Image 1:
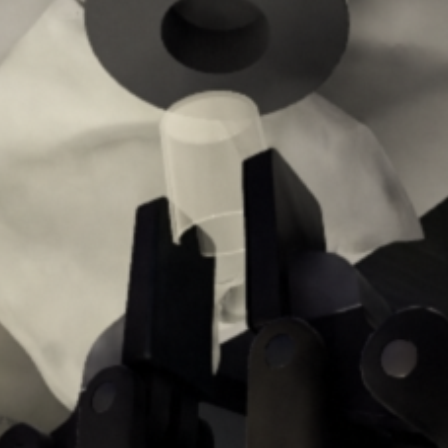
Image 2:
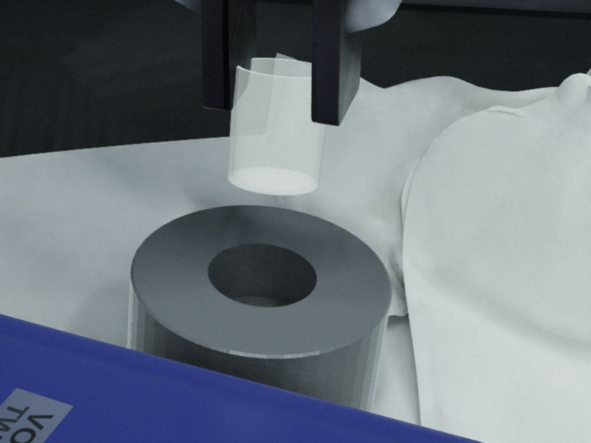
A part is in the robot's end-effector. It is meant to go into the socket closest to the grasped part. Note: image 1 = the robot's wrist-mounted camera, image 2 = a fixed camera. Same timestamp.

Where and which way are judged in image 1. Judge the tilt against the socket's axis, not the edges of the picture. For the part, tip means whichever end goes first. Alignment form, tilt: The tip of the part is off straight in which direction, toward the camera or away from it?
The tip is off straight by 10° toward the camera.
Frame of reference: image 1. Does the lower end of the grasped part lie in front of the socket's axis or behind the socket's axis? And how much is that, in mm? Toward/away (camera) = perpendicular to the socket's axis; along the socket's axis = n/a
0.3 mm behind
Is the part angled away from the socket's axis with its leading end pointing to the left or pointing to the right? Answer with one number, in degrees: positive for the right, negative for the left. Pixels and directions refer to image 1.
-13
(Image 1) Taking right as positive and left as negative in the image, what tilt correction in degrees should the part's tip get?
13°
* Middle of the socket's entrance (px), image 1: [215, 34]
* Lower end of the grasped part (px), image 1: [208, 116]
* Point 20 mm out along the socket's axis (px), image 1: [210, 92]
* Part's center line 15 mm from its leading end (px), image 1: [218, 175]
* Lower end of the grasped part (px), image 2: [272, 183]
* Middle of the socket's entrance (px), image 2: [262, 274]
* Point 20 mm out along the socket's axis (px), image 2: [269, 208]
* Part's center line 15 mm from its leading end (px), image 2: [278, 124]
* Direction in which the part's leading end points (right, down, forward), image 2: [-0.09, 0.95, 0.29]
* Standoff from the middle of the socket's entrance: 27.2 mm
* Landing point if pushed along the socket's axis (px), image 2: [263, 274]
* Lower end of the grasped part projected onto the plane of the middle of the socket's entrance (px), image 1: [215, 35]
